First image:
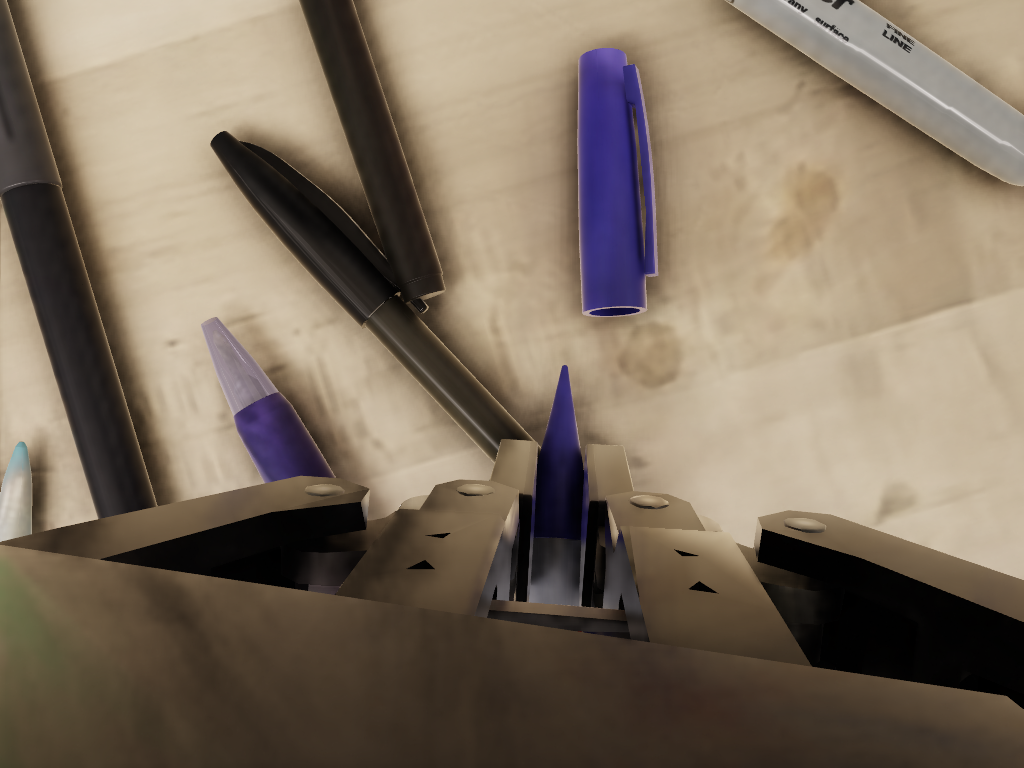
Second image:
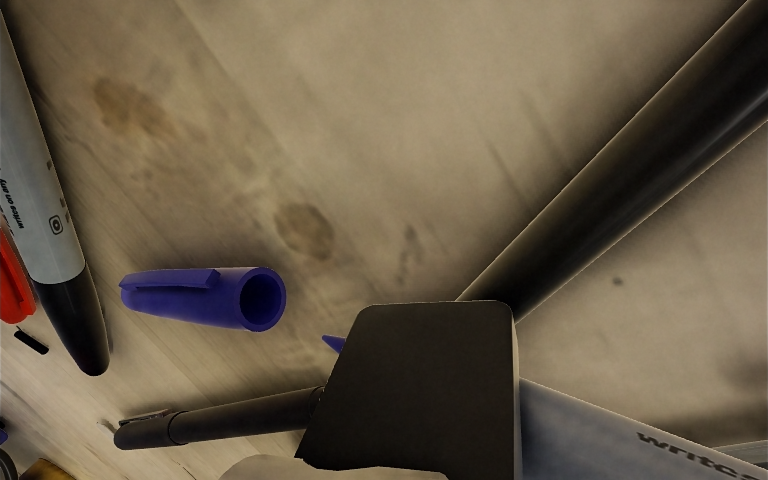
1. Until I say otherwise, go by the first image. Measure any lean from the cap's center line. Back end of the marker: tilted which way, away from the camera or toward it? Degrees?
Toward the camera, 11°
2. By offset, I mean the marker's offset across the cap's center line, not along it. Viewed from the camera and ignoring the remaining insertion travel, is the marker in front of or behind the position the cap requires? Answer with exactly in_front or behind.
behind
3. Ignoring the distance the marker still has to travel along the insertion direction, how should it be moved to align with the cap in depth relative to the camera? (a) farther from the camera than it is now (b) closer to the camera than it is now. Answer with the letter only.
b
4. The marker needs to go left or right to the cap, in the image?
Right
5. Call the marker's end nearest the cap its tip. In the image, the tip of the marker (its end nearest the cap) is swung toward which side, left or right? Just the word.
right
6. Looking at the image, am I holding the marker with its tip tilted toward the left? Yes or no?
No
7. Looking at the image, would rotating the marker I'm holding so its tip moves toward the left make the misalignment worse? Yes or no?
No
